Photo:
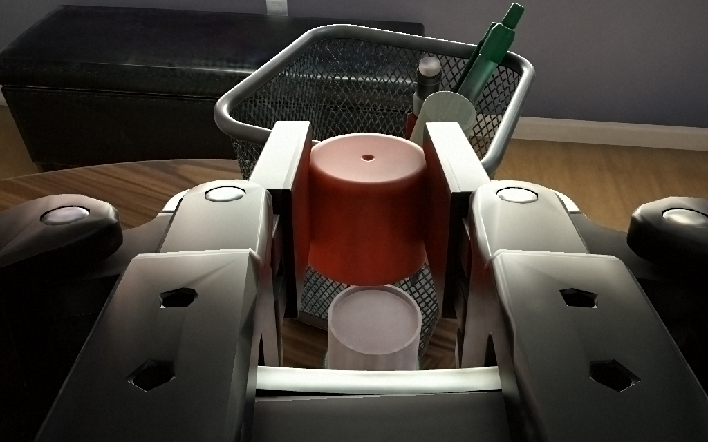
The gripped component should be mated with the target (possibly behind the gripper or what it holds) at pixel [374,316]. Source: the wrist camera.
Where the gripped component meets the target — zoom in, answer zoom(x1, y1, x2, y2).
zoom(200, 122, 520, 442)
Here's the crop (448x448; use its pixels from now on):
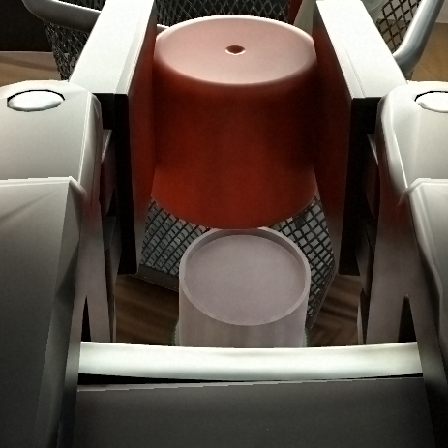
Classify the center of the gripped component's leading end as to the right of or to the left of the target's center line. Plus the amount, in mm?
left, 3 mm
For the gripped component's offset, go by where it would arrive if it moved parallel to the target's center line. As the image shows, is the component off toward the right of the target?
No
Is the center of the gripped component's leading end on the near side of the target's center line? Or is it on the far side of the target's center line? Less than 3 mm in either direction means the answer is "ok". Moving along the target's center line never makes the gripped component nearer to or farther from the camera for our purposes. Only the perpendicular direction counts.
near side
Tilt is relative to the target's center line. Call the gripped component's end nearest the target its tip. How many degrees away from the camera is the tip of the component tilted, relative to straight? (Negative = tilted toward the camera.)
-8°
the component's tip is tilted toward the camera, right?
yes
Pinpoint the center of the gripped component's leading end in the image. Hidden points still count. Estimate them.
(231, 177)
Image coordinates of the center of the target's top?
(244, 271)
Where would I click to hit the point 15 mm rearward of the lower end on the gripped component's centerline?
(234, 90)
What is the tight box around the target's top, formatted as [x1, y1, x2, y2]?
[178, 223, 311, 326]
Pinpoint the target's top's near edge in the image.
(242, 326)
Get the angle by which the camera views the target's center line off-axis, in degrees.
41°
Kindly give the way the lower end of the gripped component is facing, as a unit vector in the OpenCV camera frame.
[-0.01, 0.85, 0.53]
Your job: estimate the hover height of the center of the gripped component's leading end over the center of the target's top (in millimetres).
26 mm
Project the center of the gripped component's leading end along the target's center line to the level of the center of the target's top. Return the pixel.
(227, 287)
